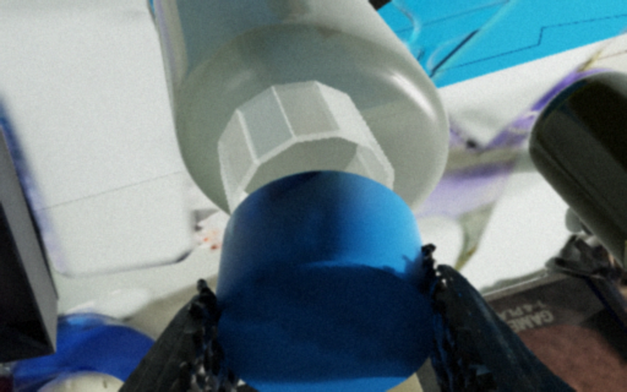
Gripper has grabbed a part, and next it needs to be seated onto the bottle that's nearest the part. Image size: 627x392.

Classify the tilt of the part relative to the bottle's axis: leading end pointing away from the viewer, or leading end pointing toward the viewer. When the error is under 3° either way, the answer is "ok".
away
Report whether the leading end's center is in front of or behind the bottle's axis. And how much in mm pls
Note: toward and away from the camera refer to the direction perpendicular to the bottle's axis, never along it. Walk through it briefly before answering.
Leading end at (321, 250), bottle at (315, 201)
Gap along the axis ≈ 6.0 mm
Pushed straight on, it lands at (313, 229)
Its miss has a component of 25.8 px away from the viewer
Scale that way ≈ 3.6 px/mm
Offset = 25.8 / 3.6 = 7.2 mm
=> behind, 7.2 mm
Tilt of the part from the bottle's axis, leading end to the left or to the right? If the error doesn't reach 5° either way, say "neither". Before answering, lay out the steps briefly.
Leading end at (321, 250)
20 mm back along its center line: (326, 333)
If it were straight, that would be at (354, 334)
The difference has a component of 25.3 px to the left
At about 5.97 px/mm, that's 25.3 / 5.97 = 4.2 mm
Its rear end leans asin(4.2 / 20) = 12° that way, so its leading end points to the right
=> right
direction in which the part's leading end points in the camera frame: [-0.03, -0.61, 0.79]
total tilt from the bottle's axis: 14°
